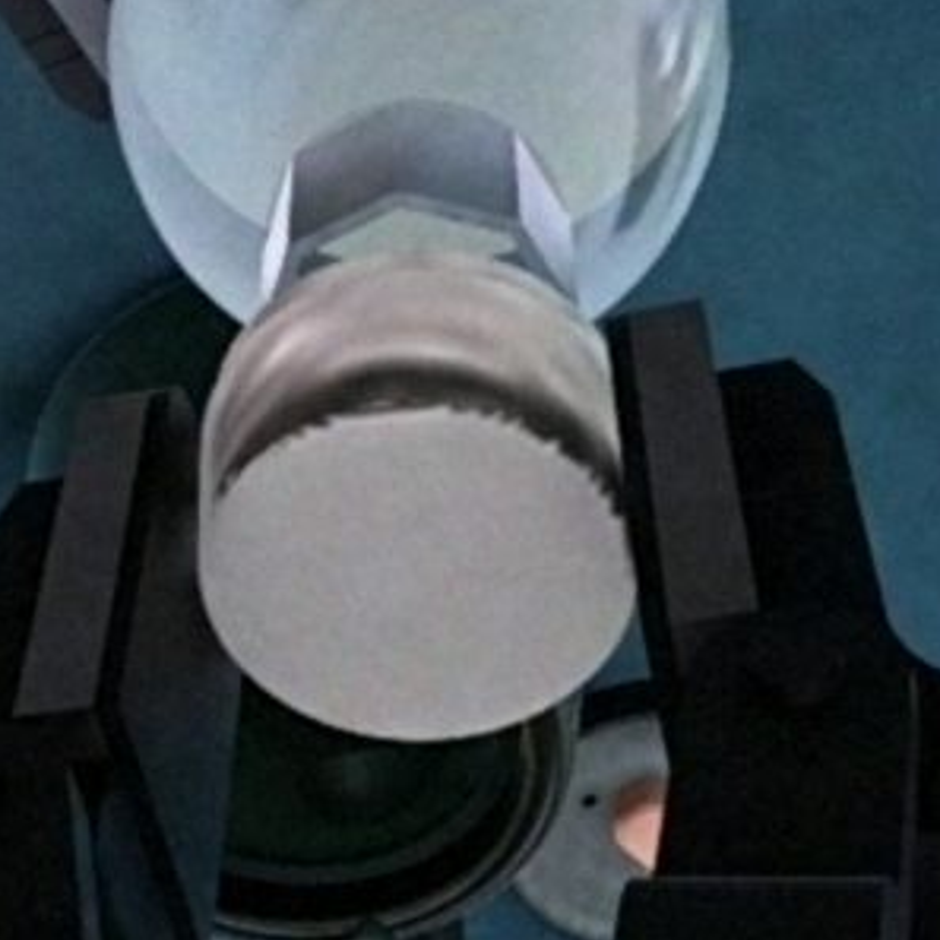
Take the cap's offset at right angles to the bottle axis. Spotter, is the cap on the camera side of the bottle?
Yes
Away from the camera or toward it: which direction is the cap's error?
Toward the camera.
